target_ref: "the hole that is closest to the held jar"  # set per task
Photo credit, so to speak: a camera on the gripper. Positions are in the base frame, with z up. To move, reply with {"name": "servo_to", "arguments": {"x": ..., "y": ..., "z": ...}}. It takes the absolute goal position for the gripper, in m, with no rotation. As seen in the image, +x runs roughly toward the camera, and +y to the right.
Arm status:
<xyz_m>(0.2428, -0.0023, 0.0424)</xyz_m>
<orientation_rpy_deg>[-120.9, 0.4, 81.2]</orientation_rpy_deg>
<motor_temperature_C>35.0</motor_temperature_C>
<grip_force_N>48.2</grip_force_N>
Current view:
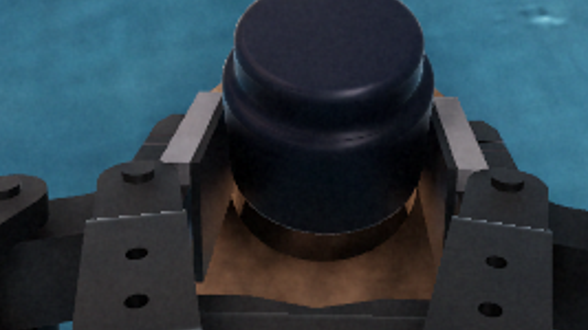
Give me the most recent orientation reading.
[-120.9, 0.4, 81.2]

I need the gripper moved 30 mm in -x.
{"name": "servo_to", "arguments": {"x": 0.2128, "y": -0.0023, "z": 0.0424}}

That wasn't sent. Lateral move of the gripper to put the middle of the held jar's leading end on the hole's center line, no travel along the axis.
{"name": "servo_to", "arguments": {"x": 0.2403, "y": -0.0026, "z": 0.0424}}
